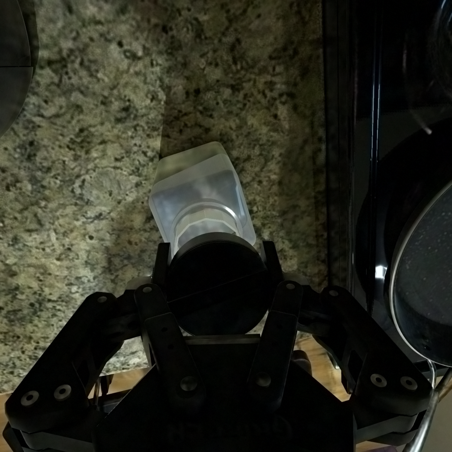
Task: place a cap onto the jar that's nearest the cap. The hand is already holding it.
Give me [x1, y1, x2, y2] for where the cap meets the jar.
[120, 160, 340, 380]
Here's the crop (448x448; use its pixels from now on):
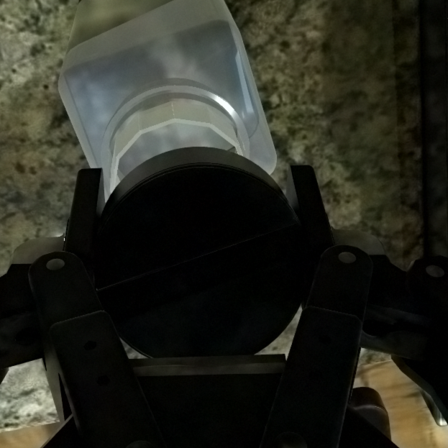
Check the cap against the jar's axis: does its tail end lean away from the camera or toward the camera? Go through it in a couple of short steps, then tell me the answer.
If it were straight, the cap would be seen about 32° from end-on
It's seen about 22° from end-on
Its tail end leans 32 - 22 = 10° toward the camera, so its leading end points away from the camera
Final answer: Toward
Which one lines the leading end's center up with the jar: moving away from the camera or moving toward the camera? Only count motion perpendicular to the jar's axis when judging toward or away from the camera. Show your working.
Leading end at (197, 241), jar at (180, 183)
Gap along the axis ≈ 51.0 mm
Pushed straight on, it lands at (183, 159)
Its miss has a component of 22.7 px toward the camera
Scale that way ≈ 2.68 px/mm
Offset = 22.7 / 2.68 = 8.5 mm
Final answer: Away
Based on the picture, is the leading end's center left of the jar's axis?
No
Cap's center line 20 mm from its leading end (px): (202, 272)
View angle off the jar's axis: 28°
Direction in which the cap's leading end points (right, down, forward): [-0.09, -0.23, 0.97]
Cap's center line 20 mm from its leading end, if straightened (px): (204, 285)
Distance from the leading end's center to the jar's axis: 8.8 mm
